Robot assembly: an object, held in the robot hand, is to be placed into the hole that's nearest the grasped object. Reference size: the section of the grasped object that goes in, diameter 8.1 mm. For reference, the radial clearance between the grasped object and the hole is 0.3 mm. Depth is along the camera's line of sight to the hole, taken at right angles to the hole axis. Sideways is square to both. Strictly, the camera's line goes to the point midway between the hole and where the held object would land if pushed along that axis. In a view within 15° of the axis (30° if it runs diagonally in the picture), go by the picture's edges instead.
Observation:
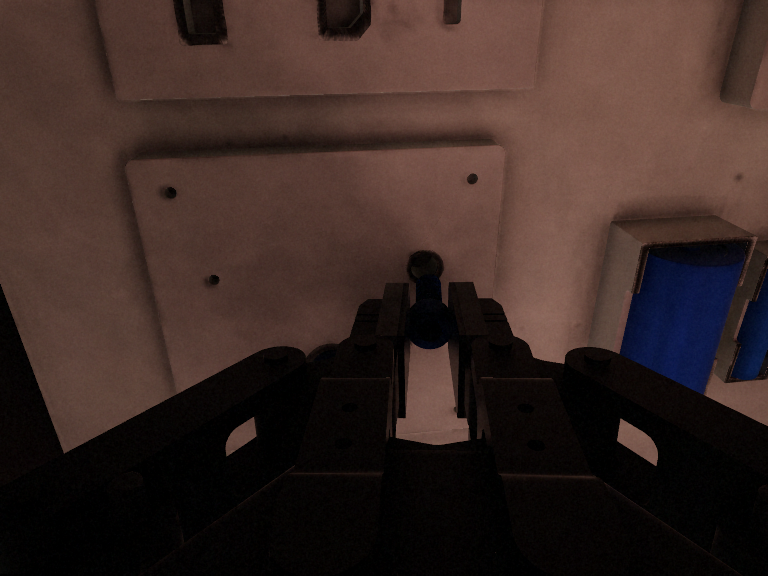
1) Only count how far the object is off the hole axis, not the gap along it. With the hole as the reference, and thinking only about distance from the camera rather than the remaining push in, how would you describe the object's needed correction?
Closer to the camera
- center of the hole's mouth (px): [424, 267]
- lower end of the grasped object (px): [428, 284]
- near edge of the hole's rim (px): [419, 256]
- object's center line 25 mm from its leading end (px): [429, 325]
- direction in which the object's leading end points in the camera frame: [0.06, -0.48, 0.88]
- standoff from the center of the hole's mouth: 4 mm
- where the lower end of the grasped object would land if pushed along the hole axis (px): [425, 278]
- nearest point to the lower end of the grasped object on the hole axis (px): [427, 273]
